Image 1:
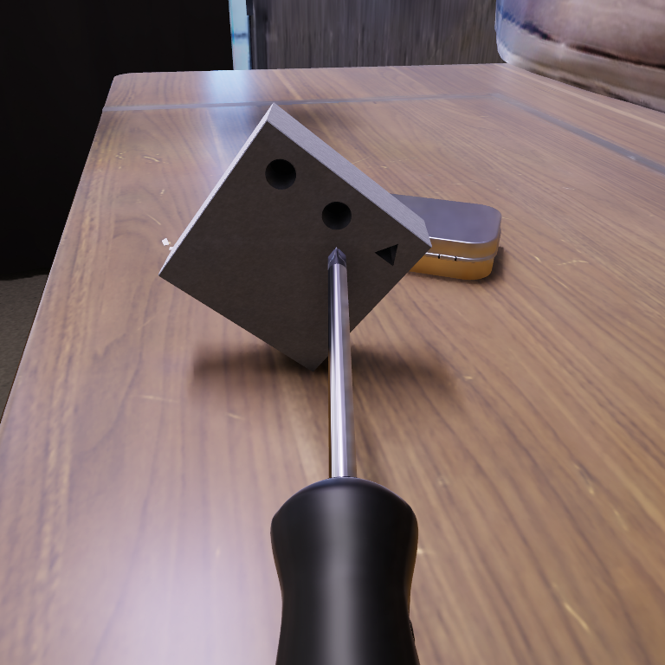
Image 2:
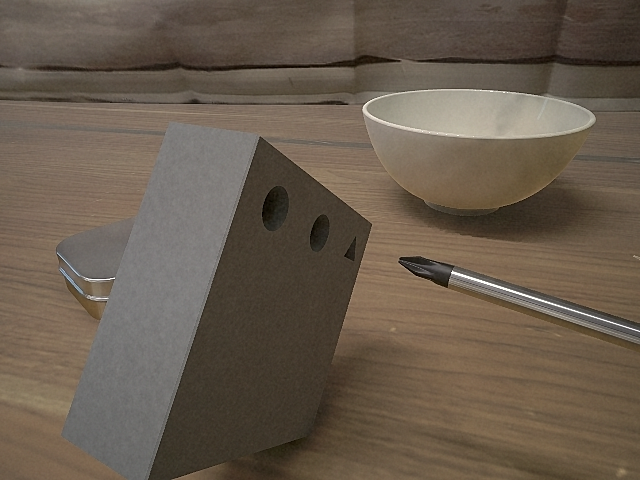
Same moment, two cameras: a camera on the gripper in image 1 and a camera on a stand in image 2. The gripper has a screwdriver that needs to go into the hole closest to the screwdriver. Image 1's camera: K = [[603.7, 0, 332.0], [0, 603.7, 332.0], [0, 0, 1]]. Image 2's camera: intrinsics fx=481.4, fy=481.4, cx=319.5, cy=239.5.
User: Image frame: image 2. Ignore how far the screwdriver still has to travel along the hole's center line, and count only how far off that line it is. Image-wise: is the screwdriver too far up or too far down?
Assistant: Too far down
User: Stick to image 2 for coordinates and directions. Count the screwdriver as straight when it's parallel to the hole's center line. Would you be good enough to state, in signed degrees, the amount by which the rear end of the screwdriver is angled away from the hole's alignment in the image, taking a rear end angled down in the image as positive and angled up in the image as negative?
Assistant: +4°
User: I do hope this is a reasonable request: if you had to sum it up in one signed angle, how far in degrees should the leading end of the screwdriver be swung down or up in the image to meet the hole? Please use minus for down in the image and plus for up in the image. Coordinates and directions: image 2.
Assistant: -4°
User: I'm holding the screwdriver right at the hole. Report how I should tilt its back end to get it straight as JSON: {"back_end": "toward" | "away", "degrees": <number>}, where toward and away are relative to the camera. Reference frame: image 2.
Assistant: {"back_end": "toward", "degrees": 3}
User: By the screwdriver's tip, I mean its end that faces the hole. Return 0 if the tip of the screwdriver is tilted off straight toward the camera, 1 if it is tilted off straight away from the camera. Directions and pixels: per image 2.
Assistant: 0
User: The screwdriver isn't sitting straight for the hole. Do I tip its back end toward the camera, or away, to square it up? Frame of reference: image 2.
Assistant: Toward
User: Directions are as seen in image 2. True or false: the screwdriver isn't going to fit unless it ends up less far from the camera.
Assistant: True
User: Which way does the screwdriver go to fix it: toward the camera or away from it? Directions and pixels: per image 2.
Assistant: Toward the camera, 1.3 mm.
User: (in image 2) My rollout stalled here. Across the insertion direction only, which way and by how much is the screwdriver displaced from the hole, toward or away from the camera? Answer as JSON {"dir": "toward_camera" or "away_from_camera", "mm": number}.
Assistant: {"dir": "away_from_camera", "mm": 1.3}
